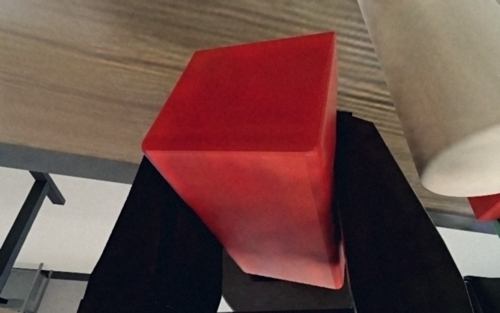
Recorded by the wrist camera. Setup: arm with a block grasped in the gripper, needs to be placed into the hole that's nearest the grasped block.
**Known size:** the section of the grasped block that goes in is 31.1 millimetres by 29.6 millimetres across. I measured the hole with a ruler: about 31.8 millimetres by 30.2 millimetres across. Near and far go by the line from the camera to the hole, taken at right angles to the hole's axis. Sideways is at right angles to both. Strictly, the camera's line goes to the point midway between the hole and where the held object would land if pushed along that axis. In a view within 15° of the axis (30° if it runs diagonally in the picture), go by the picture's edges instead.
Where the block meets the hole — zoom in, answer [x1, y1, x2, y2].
[170, 13, 470, 313]
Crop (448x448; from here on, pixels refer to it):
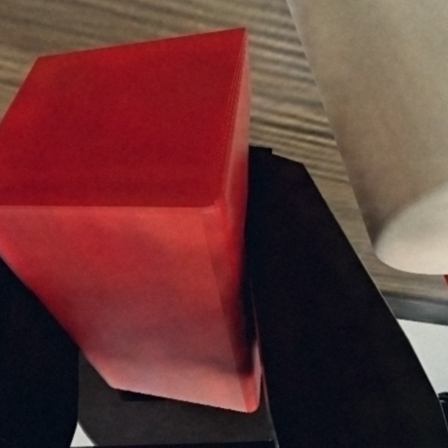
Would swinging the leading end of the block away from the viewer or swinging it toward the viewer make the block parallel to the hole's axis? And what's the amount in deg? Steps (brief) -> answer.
If it were straight, the block would be seen about 20° from end-on
It's seen about 26° from end-on
Its back end leans 26 - 20 = 6° away from the viewer, so its leading end points toward the viewer
Final answer: Away, 6°
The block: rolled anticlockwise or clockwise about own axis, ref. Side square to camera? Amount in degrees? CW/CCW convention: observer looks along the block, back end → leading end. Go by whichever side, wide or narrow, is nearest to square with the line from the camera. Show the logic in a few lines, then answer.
Across its leading end, its midline runs from [123, 324] to [263, 341]
Square to the camera, that would run from [123, 356] to [255, 307]
So it's rolled about 29° clockwise
Final answer: Clockwise, 29°
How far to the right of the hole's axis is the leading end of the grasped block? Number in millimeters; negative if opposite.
+4.5
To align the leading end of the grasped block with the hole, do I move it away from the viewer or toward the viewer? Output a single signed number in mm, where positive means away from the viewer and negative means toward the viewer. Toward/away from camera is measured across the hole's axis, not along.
+9.4
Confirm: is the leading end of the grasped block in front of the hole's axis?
Yes
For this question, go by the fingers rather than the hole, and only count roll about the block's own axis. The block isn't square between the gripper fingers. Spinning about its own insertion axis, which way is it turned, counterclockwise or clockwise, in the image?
clockwise
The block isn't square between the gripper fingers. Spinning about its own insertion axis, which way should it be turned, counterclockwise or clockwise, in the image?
counterclockwise
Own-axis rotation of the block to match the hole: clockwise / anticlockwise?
Anticlockwise
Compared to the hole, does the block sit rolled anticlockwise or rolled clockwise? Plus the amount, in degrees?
Clockwise, 13°
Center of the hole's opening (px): [172, 341]
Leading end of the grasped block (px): [188, 332]
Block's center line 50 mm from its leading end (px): [126, 173]
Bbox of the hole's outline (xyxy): [117, 284, 239, 402]
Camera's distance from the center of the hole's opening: 12.5 cm
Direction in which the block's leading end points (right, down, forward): [0.29, 0.62, 0.73]
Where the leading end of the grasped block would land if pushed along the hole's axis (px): [204, 363]
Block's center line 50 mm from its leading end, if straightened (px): [125, 202]
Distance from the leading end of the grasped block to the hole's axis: 10.5 mm
